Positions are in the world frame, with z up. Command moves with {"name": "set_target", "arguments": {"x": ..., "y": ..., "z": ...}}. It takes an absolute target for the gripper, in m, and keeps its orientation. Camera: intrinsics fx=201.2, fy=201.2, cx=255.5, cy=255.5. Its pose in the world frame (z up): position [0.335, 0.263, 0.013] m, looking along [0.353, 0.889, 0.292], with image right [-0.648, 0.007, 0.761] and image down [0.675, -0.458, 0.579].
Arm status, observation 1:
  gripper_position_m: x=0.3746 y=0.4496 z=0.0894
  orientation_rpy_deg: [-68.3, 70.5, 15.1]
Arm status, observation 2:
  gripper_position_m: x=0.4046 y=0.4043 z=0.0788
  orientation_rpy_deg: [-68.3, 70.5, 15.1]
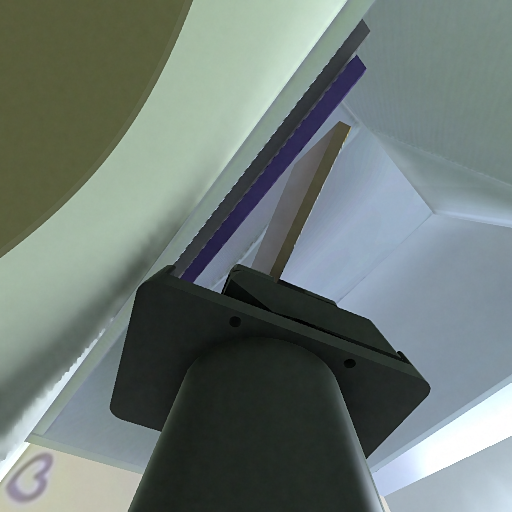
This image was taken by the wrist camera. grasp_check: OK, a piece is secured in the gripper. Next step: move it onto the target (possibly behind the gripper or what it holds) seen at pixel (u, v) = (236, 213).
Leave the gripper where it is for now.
{"name": "set_target", "arguments": {"x": 0.4046, "y": 0.4043, "z": 0.0788}}
